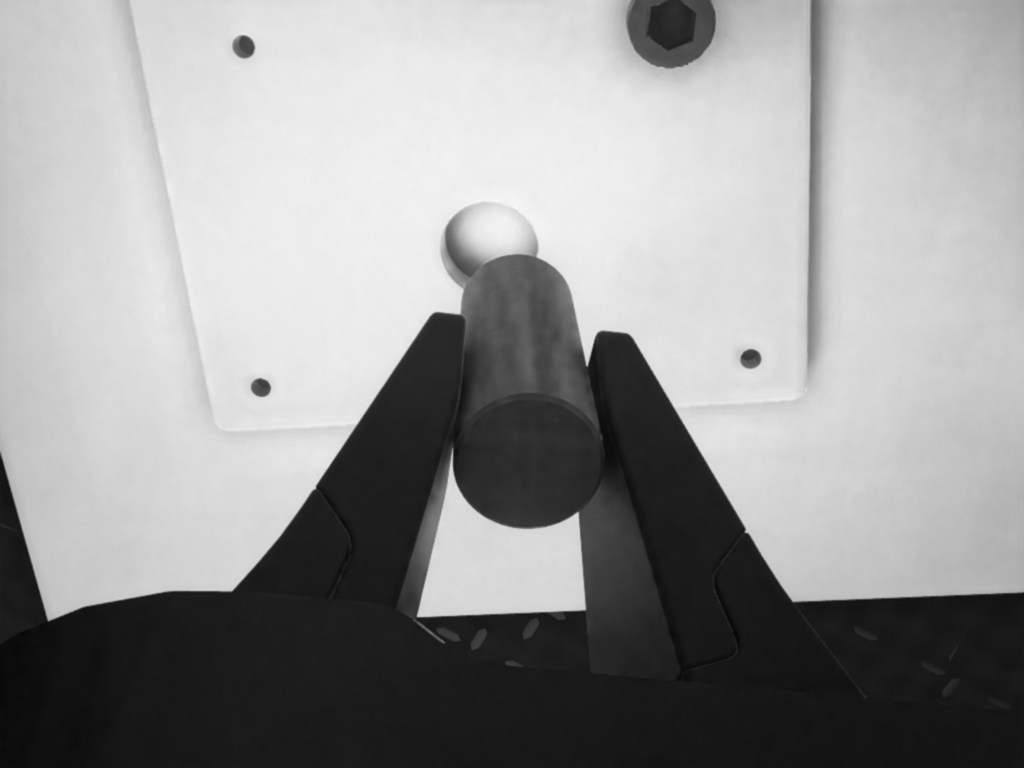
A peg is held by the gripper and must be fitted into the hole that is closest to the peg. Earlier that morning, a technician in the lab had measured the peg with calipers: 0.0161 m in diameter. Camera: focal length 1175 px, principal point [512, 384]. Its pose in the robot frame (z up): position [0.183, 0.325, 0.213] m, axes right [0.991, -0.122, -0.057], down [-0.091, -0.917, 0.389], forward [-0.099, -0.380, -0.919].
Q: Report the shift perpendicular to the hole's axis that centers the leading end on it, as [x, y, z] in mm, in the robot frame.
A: [-7.2, -2.2, 0.0]

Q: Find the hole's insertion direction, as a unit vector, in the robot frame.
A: [0.00, 0.00, -1.00]
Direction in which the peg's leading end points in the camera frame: [-0.02, -0.40, 0.92]
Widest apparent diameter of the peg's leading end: 112 px
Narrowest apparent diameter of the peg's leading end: 105 px

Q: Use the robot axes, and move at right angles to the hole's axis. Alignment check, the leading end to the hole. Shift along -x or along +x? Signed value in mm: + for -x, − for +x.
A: 7.2

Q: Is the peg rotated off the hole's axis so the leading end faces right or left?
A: Left

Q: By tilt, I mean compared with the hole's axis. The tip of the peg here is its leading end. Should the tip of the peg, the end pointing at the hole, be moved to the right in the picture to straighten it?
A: Yes

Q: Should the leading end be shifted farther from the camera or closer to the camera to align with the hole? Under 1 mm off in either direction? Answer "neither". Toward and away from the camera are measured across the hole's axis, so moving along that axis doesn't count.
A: Farther

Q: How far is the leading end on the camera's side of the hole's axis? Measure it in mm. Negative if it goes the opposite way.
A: 4.4
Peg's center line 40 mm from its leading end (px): [526, 427]

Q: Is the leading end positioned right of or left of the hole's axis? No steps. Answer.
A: Right

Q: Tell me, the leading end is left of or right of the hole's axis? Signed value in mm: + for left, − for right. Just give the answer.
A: -6.1
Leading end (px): [516, 307]
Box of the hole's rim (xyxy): [440, 201, 538, 296]
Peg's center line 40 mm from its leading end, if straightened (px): [498, 424]

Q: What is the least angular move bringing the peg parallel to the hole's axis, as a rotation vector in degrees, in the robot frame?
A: [-1, -4, 0]

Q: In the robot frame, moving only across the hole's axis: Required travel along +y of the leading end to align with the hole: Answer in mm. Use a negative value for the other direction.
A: -2.2
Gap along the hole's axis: 39.2 mm
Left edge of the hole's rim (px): [441, 239]
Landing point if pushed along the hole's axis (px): [528, 233]
